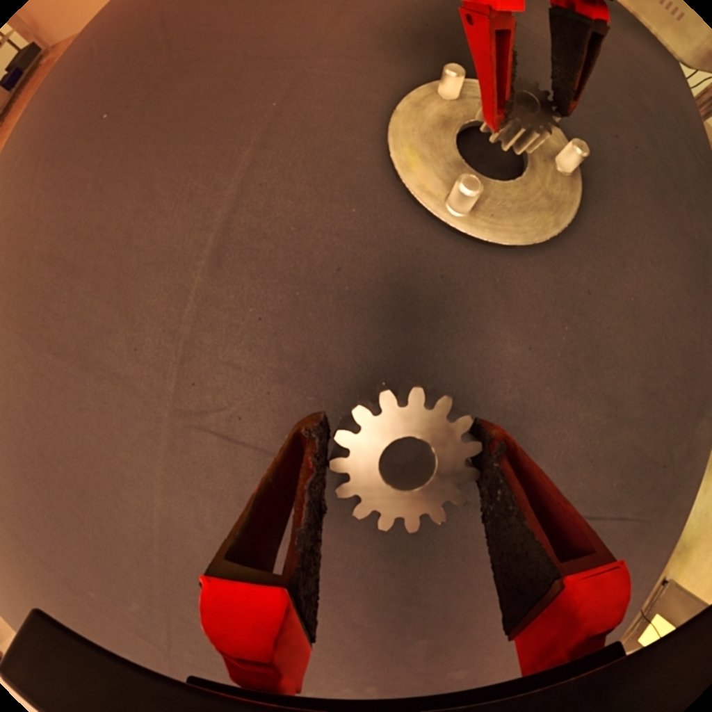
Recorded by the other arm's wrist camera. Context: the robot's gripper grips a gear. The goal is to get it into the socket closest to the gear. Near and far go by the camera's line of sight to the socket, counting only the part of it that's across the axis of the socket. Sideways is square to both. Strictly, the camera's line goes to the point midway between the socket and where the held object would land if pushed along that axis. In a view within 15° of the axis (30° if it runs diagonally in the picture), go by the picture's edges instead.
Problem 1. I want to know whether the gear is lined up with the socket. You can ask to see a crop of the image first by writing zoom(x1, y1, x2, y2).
zoom(410, 40, 570, 200)
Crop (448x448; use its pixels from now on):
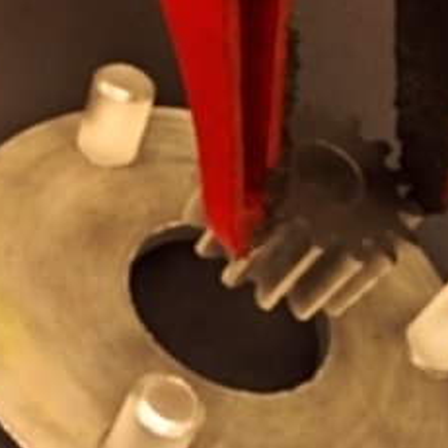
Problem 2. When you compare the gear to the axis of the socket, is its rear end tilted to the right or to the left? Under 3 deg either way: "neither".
Right
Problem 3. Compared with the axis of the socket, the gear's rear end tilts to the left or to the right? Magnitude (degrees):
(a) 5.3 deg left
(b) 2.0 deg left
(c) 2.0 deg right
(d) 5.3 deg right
d
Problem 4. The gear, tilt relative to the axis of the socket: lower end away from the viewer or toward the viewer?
Away
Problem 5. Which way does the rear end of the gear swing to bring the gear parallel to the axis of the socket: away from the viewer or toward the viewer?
Away
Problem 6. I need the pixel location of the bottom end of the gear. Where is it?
(276, 233)
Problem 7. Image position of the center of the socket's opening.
(233, 302)
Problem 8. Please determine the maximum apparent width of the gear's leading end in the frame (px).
205
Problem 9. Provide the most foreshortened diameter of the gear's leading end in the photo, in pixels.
134
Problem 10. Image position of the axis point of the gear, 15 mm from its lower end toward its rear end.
(306, 197)
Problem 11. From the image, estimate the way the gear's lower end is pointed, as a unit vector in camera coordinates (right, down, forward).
[-0.01, -0.11, 0.99]
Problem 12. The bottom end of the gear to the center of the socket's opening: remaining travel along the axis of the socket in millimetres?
27.9 mm
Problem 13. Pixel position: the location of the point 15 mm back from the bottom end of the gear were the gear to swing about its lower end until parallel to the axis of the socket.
(301, 190)
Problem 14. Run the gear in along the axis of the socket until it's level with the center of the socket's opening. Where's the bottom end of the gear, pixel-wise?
(235, 303)
